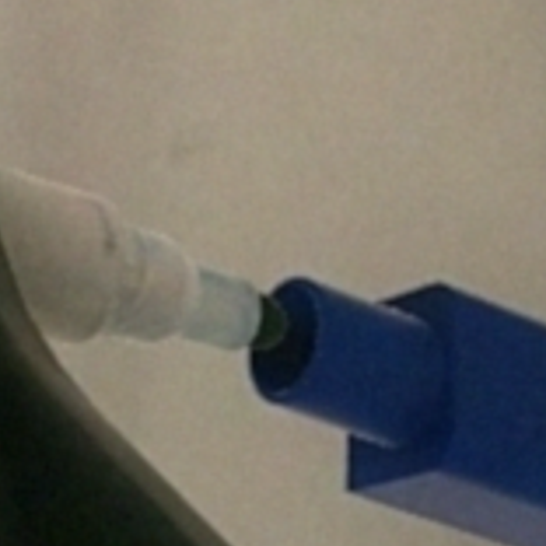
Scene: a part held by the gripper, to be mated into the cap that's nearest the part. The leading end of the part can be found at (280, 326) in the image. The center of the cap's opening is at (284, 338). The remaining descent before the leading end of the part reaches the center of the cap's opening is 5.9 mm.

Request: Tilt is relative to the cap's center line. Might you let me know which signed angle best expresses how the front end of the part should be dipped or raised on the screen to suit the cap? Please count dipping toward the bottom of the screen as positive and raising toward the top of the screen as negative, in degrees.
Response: +3°

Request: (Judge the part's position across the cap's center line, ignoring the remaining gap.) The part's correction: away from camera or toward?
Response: Away from the camera.

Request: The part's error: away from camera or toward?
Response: Toward the camera.

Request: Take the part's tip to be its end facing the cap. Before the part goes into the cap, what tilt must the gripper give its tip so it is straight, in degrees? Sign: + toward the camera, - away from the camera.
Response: +4°

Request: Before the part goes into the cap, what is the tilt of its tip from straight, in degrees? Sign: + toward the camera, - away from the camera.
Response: -4°
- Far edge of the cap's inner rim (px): (255, 328)
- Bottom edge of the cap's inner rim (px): (268, 391)
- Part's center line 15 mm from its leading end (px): (93, 272)
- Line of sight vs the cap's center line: 56 degrees
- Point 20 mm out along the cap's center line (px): (41, 249)
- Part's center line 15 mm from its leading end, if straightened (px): (89, 256)
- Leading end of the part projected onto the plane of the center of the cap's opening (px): (353, 353)
